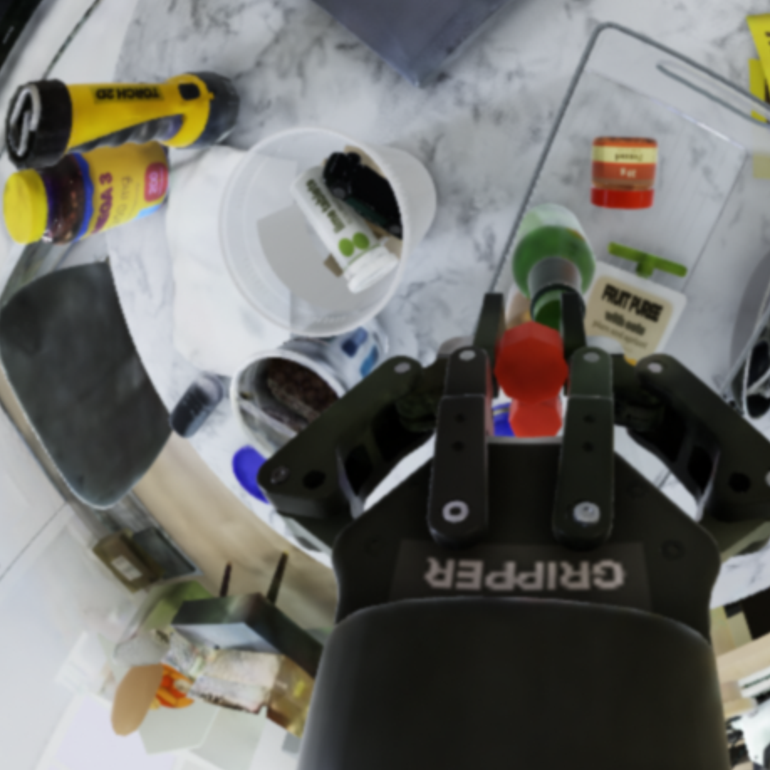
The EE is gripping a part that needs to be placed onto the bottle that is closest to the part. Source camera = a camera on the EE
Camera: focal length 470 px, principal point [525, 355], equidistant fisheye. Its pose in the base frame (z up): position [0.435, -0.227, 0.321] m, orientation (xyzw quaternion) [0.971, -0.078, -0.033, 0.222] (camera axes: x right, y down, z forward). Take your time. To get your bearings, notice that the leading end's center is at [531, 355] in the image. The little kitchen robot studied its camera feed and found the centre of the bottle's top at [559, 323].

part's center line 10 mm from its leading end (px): [531, 367]
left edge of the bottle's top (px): [534, 323]
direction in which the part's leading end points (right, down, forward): [0.03, -0.38, 0.92]
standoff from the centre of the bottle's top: 32 mm
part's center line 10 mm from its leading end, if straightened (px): [531, 368]
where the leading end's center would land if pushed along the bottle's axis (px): [533, 320]
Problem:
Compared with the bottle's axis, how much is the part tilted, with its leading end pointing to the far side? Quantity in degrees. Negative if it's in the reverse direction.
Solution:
3
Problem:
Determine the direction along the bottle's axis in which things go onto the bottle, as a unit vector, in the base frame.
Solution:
[0.00, 0.00, -1.00]
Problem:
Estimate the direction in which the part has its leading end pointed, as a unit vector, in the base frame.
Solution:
[-0.01, -0.06, -1.00]
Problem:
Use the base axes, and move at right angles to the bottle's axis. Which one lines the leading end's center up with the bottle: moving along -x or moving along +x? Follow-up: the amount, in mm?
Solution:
+x, 10 mm
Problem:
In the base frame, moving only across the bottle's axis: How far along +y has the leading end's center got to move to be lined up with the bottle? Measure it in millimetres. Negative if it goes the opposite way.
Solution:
-3
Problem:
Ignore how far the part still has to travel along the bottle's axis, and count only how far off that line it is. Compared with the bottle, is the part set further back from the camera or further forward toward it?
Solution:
Further forward
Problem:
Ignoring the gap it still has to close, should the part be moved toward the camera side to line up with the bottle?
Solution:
No
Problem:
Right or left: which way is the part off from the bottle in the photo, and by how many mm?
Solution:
Left, 10 mm
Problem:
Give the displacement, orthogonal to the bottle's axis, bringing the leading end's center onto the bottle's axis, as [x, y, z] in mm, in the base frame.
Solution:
[10.2, -2.5, 0.0]
